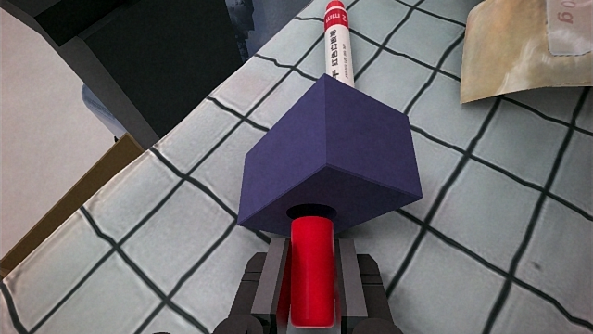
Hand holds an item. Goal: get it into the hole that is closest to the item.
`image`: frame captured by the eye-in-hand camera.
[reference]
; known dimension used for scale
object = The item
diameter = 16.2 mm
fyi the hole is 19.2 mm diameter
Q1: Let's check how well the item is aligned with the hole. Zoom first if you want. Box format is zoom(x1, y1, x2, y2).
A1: zoom(200, 154, 380, 334)
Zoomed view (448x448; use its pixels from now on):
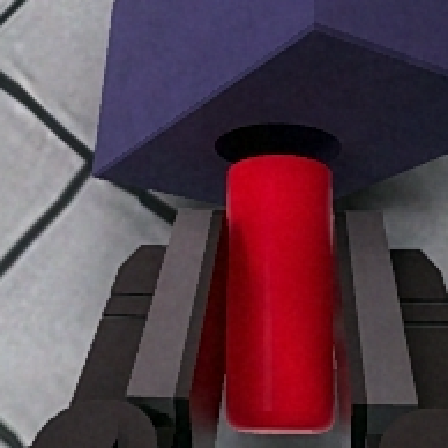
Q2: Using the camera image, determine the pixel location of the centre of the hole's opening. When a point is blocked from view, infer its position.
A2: (278, 148)
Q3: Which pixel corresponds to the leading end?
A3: (279, 172)
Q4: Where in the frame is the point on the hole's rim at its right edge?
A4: (342, 149)
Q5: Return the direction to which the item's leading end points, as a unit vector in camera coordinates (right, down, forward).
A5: [0.02, -0.87, 0.49]
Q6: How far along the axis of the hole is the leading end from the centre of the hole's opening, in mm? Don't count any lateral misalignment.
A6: 1.3 mm
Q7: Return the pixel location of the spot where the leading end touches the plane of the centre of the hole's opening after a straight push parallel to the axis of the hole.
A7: (279, 164)
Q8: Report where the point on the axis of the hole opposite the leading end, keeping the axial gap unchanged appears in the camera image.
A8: (278, 156)
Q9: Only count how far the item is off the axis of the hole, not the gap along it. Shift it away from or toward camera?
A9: Toward
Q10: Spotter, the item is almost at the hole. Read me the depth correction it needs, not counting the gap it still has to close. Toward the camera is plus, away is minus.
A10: +7.1 mm
